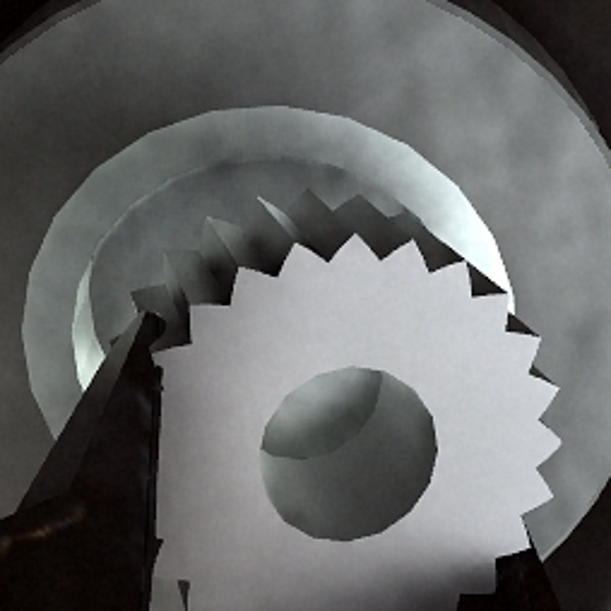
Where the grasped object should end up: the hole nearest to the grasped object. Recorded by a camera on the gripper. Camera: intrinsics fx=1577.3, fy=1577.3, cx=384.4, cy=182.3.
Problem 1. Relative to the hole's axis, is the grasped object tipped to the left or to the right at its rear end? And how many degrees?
Right, 11°

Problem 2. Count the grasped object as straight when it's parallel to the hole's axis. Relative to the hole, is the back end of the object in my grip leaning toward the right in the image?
Yes

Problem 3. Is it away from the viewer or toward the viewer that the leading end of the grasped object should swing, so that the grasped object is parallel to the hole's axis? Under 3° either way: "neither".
Toward

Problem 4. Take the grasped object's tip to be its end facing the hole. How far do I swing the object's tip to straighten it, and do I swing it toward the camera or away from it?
9°, toward the camera

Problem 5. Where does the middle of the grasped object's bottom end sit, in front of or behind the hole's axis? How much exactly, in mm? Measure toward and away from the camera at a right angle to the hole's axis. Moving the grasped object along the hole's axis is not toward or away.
In front, 4.0 mm

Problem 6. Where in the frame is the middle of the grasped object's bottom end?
[303, 383]

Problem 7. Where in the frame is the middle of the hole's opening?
[270, 342]

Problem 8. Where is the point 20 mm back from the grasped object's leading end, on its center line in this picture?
[347, 453]

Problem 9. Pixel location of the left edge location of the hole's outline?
[71, 330]

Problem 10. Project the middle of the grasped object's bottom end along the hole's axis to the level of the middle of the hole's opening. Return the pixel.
[306, 311]

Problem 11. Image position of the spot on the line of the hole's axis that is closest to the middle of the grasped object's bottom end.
[264, 416]
